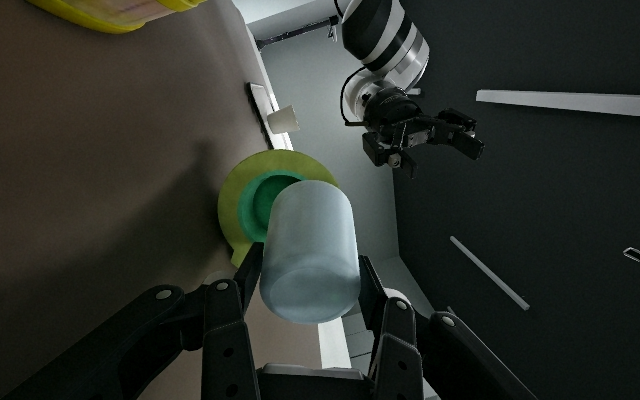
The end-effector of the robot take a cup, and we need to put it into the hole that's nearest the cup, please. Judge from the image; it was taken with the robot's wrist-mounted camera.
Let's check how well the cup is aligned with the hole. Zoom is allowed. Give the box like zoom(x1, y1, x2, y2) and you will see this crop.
zoom(180, 110, 410, 340)
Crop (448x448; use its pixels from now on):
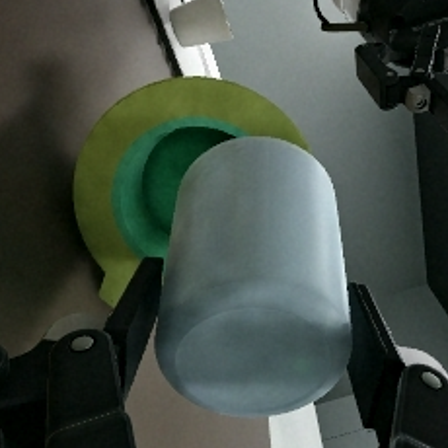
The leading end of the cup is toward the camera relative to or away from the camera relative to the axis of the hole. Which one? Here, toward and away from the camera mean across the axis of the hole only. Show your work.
Leading end at [256, 210], hole at [198, 203]
Gap along the axis ≈ 15.0 mm
Pushed straight in, it lands at [257, 201]
Its miss has a component of 19.3 px toward the camera
Scale that way ≈ 1.85 px/mm
Offset = 19.3 / 1.85 = 10.4 mm
Final answer: toward
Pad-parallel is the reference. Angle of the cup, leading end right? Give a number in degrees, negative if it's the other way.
-1
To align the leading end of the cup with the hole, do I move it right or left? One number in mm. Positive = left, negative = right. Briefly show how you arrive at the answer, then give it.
Leading end at [256, 210], hole at [198, 203]
Gap along the axis ≈ 15.0 mm
Pushed straight in, it lands at [257, 201]
Its miss has a component of 55.0 px right
Scale that way ≈ 1.93 px/mm
Offset = 55.0 / 1.93 = 28.5 mm
Final answer: +28.5
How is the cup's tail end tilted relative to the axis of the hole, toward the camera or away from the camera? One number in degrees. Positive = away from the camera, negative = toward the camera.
+14
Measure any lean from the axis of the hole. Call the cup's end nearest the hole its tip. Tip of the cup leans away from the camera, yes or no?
No
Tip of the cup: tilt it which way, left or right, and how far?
5° to the right
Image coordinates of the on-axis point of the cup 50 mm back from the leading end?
[255, 283]
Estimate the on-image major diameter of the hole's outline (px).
156 px
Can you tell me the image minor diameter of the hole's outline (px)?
147 px
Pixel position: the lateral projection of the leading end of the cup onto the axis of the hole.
[193, 212]
